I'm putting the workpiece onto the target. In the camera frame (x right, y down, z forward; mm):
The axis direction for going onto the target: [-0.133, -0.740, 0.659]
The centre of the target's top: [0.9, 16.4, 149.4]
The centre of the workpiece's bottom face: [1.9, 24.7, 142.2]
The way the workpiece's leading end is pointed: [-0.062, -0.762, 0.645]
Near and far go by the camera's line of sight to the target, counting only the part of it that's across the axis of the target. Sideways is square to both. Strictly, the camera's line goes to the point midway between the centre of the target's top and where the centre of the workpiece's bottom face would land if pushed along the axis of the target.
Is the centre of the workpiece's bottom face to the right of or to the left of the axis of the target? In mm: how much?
left, 0.4 mm
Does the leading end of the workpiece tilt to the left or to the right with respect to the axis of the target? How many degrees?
right, 4°
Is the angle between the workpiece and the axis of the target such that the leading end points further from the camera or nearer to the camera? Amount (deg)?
nearer, 1°
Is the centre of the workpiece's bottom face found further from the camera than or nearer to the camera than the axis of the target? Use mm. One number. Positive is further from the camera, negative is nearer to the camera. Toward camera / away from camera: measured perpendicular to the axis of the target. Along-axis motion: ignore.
0.1
